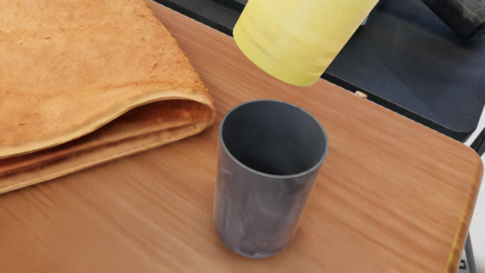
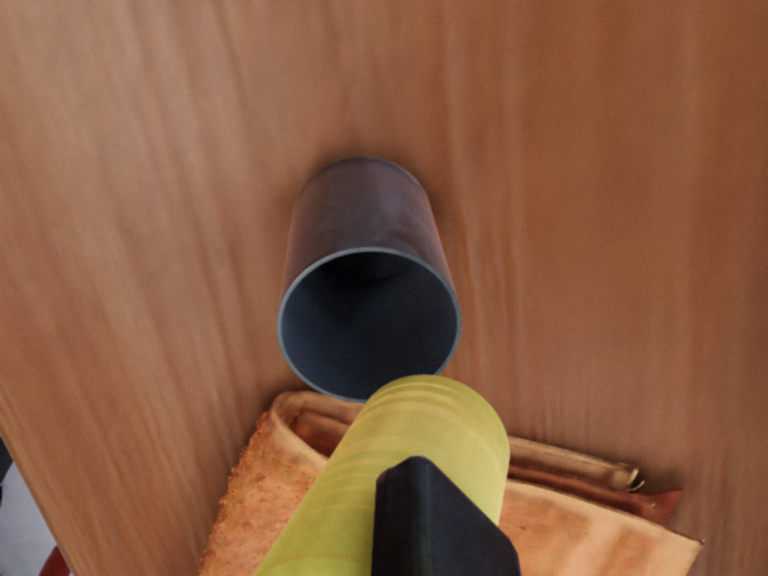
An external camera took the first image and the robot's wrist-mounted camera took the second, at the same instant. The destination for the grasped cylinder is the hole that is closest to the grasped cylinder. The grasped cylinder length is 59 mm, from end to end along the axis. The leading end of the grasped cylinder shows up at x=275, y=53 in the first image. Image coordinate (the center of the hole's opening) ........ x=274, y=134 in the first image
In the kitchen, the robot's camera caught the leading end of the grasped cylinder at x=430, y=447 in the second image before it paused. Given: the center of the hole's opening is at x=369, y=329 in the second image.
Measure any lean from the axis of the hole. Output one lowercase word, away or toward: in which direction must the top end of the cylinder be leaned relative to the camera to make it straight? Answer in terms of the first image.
toward
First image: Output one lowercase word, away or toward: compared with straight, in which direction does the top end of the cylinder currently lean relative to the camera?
away
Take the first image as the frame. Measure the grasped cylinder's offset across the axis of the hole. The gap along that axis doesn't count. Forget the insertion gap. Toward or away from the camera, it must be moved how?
Away from the camera
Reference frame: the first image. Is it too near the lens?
Yes
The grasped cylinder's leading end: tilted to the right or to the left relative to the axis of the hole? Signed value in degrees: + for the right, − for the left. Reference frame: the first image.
-21
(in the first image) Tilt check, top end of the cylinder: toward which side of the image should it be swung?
Left
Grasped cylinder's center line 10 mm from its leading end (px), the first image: x=293, y=26
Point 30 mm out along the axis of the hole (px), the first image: x=288, y=71
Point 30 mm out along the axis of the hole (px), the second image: x=375, y=411
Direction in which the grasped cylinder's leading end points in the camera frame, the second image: [0.24, -0.26, 0.93]
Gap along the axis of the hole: 41 mm
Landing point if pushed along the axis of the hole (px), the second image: x=411, y=328
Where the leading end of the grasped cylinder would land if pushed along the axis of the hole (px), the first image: x=257, y=146
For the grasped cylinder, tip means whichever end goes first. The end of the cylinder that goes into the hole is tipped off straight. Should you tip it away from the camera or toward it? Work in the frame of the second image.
toward
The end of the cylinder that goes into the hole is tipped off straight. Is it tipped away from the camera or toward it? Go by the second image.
away
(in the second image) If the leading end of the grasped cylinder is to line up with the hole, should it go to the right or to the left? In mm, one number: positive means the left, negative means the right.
10
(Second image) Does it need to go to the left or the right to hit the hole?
left
